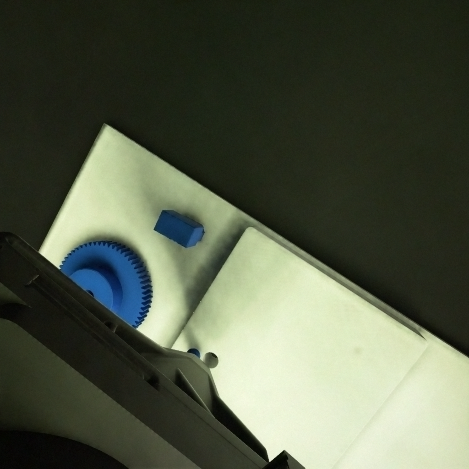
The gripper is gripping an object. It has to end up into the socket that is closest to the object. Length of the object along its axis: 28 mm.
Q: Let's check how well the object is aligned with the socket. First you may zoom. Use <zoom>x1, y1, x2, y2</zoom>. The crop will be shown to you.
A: <zoom>160, 300, 260, 400</zoom>
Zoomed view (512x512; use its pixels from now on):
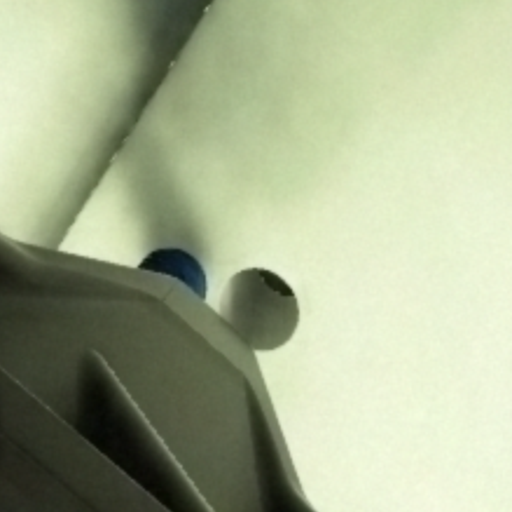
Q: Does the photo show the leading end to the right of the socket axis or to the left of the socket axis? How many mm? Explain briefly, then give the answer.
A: Leading end at [170, 284], socket at [258, 309]
Gap along the axis ≈ 2.7 mm
Pushed straight in, it lands at [179, 274]
Its miss has a component of 79.1 px to the left
Scale that way ≈ 8.74 px/mm
Offset = 79.1 / 8.74 = 9.1 mm
Answer: 9.1 mm left
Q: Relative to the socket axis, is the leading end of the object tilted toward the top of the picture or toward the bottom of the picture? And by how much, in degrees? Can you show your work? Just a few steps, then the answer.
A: Leading end at [170, 284]
10 mm back along its center line: [146, 317]
If it were straight, that would be at [138, 324]
The difference has a component of 7.7 px toward the top of the picture
At about 9.5 px/mm, that's 7.7 / 9.5 = 0.8 mm
Its rear end leans asin(0.8 / 10) = 5° that way, so its leading end points toward the bottom of the picture
Answer: 5° down
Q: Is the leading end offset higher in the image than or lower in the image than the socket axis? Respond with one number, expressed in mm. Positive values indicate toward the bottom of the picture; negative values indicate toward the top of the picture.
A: -3.1
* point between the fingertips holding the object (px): [147, 364]
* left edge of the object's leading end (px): [134, 281]
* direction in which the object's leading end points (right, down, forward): [0.13, 0.02, 0.99]
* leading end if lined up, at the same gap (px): [250, 320]
